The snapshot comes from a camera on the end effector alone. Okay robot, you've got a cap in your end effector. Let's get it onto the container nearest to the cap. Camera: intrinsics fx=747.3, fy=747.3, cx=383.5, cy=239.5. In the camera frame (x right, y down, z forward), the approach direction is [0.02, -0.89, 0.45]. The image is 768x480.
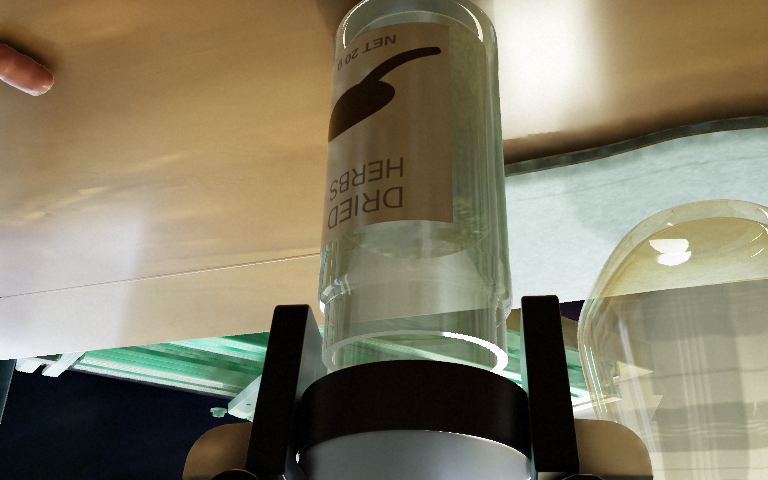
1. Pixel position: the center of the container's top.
(414, 362)
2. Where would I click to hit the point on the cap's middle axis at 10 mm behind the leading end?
(415, 460)
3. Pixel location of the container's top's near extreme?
(414, 329)
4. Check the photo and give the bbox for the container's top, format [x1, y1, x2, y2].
[322, 330, 507, 387]
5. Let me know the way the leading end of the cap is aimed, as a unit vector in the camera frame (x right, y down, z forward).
[0.03, -0.82, 0.57]
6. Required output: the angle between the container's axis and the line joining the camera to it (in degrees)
72
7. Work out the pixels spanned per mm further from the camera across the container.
1.5
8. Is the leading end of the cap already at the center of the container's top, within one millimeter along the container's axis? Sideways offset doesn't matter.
No
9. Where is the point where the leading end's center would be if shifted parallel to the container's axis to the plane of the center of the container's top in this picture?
(416, 350)
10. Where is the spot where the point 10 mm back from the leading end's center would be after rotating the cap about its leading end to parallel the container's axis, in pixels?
(415, 462)
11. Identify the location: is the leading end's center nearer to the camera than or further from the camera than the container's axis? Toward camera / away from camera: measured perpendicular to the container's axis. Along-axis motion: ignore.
Nearer
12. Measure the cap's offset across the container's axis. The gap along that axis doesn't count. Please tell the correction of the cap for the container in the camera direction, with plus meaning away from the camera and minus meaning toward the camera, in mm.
+7.2 mm
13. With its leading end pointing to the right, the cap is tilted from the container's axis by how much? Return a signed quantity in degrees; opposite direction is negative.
0
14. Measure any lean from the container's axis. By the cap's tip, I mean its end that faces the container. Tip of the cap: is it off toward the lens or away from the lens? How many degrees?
Away from the lens, 8°
